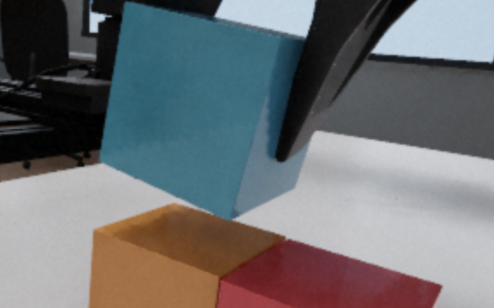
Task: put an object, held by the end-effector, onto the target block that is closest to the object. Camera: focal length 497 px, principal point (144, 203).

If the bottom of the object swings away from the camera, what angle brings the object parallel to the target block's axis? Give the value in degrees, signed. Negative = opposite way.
-5
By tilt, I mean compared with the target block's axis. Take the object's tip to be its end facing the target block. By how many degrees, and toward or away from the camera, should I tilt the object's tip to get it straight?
5 degrees, toward the camera.
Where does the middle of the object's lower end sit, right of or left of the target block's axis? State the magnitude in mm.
0 mm
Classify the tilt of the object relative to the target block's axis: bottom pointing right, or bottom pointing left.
Left
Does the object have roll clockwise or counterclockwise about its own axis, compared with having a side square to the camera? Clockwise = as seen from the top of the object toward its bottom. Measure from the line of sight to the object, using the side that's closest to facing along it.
Clockwise
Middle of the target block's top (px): (192, 232)
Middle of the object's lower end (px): (200, 175)
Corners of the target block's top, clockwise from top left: (91, 228), (174, 202), (287, 236), (220, 277)
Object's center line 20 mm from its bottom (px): (218, 104)
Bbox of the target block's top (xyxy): [91, 202, 287, 277]
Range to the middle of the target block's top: 14.1 cm
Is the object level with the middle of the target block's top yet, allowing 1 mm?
No
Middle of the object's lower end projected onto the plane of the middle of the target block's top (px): (193, 232)
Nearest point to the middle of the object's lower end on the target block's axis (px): (199, 175)
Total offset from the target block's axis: 0 mm
